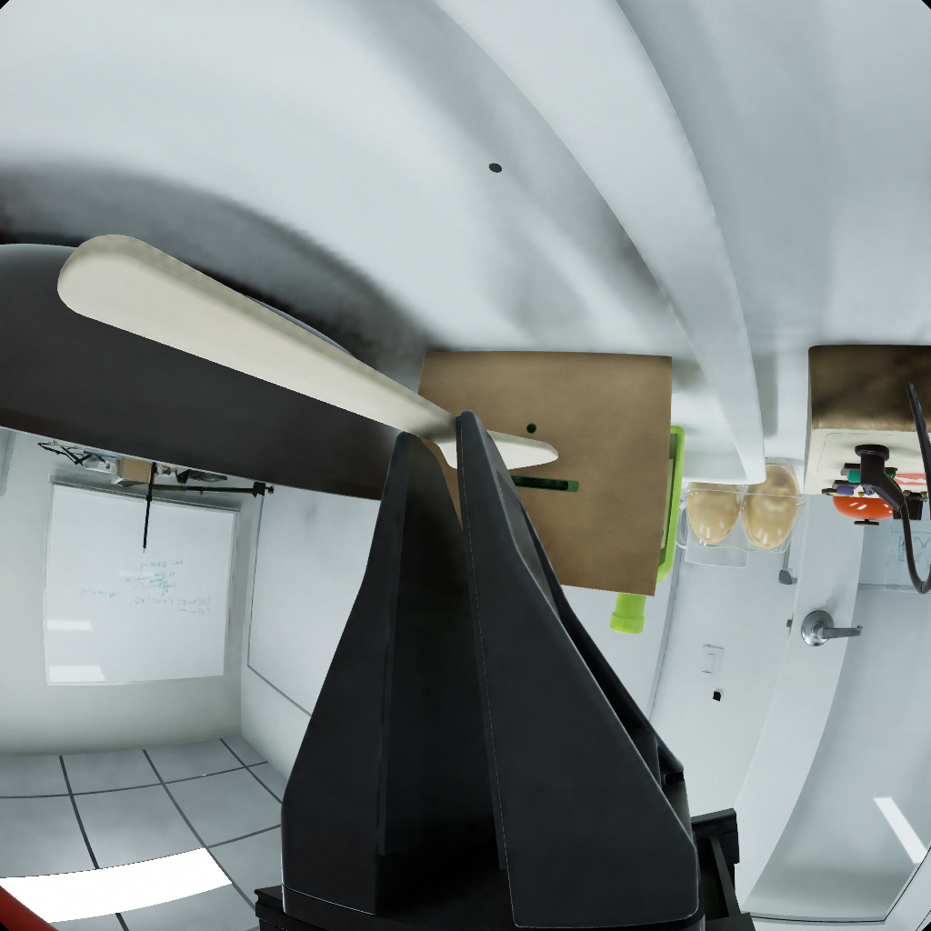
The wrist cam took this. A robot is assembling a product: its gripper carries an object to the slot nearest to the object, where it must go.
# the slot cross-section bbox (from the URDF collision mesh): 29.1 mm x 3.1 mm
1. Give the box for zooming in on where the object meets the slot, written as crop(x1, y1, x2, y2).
crop(280, 300, 620, 640)
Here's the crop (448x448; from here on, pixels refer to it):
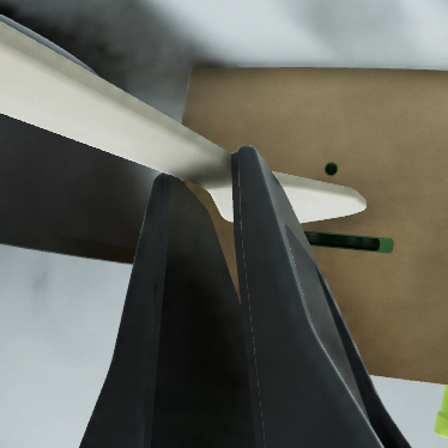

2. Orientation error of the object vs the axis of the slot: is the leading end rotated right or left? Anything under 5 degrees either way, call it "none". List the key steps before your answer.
Leading end at (313, 216)
50 mm back along its center line: (239, 182)
If it were straight, that would be at (237, 173)
The difference has a component of 1.9 px right
At about 5.92 px/mm, that's 1.9 / 5.92 = 0.3 mm
Its rear end leans asin(0.3 / 50) = 0° that way
Final answer: none

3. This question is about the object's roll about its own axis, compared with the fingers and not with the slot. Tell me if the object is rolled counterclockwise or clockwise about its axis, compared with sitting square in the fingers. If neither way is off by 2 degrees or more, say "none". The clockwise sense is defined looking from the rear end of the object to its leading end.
clockwise

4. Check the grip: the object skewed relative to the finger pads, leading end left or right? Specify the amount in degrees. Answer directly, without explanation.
left, 1 degree

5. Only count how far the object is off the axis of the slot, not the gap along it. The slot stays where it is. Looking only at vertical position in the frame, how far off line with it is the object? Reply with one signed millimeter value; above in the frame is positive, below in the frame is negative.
+4.2 mm

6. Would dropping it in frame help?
Yes

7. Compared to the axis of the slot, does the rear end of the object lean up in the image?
no

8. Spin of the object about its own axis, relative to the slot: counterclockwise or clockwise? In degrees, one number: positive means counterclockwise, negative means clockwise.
13

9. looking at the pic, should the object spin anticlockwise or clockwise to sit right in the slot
clockwise
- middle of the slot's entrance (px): (323, 239)
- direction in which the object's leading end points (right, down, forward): [0.34, 0.11, 0.93]
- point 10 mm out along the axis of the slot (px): (314, 235)

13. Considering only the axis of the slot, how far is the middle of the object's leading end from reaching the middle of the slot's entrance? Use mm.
Hard to tell from nearly end-on: probably 2 to 18 mm. A side view would settle it.
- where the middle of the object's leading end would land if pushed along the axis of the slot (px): (324, 223)
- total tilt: 2 degrees
